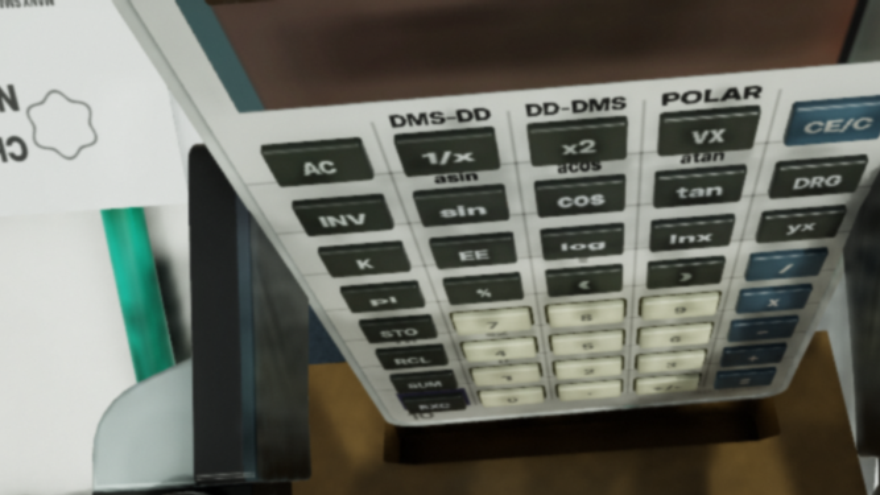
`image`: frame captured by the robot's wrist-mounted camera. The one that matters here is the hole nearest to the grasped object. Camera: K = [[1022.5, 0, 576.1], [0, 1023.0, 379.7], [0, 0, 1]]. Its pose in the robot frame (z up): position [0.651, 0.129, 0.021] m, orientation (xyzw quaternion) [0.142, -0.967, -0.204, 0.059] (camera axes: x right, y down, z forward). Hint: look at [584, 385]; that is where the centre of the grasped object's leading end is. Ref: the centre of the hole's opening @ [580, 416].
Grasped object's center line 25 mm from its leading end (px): [581, 330]
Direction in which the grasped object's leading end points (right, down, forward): [0.03, 0.35, 0.94]
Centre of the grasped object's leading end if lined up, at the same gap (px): [580, 383]
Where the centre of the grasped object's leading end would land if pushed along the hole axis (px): [584, 417]
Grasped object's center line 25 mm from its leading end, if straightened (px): [585, 303]

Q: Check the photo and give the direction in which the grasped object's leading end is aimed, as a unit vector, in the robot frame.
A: [-0.28, 0.65, -0.71]

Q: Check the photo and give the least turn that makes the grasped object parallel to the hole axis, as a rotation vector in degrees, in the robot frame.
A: [11, 3, -2]

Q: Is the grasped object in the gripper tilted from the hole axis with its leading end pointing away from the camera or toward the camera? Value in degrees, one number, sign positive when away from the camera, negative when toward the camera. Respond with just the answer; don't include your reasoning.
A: +11

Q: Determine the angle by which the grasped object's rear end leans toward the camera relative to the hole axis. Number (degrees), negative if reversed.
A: +11

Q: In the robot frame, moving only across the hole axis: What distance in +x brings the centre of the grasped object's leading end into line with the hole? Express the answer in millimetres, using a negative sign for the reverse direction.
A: +1

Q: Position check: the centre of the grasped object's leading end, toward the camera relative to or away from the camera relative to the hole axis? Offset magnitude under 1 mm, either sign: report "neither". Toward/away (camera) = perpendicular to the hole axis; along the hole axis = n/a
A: neither

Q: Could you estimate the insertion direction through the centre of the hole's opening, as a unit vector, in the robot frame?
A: [-0.28, 0.78, -0.56]

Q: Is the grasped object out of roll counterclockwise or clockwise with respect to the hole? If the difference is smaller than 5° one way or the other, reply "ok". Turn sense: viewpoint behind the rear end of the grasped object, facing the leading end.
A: ok

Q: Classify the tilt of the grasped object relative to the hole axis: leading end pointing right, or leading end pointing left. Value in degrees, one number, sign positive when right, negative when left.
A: +1

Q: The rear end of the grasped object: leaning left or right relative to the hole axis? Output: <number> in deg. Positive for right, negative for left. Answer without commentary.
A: -1

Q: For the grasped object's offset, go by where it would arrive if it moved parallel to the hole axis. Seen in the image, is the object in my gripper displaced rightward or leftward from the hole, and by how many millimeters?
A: Rightward, 1 mm
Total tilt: 11°
